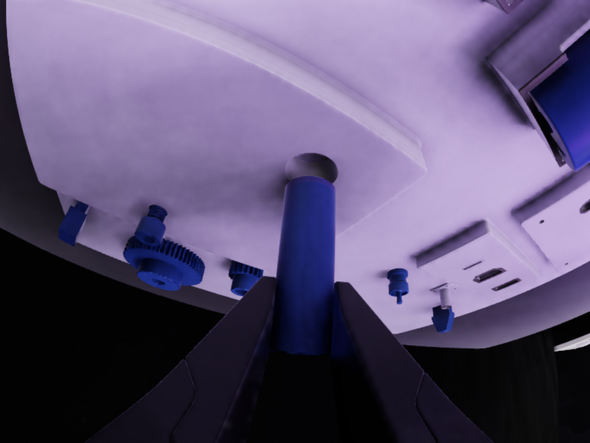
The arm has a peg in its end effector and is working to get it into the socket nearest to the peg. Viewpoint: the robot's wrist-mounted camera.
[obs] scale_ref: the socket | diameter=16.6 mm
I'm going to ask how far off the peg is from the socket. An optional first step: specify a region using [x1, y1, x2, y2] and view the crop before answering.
[140, 100, 410, 370]
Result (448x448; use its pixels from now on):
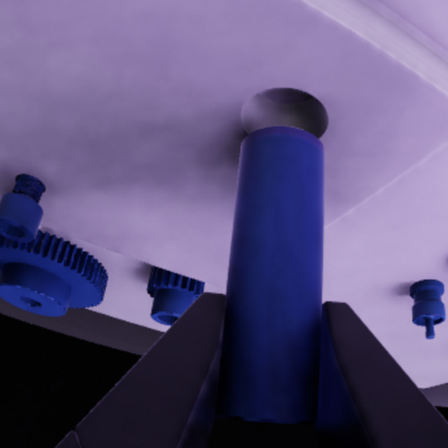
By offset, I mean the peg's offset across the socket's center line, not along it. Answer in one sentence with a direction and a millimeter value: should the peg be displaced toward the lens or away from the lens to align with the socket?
It should be displaced 2.4 mm toward the lens.
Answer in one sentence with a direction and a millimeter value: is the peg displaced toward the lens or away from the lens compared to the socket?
It is displaced 2.4 mm away from the lens.
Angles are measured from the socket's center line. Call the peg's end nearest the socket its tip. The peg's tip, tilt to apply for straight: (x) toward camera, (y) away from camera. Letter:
y
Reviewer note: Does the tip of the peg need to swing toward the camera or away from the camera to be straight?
The tip needs to swing 8° away from the camera.
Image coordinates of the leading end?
(282, 148)
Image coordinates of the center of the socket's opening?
(284, 120)
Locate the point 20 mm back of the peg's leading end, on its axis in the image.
(276, 246)
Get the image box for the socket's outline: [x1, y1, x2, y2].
[241, 88, 327, 148]
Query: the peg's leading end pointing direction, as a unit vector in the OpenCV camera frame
[0.08, -0.89, 0.44]
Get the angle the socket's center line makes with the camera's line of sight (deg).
46
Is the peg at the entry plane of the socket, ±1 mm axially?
no
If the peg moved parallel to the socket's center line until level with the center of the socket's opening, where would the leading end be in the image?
(284, 129)
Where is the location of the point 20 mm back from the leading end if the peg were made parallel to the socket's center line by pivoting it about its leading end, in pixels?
(276, 239)
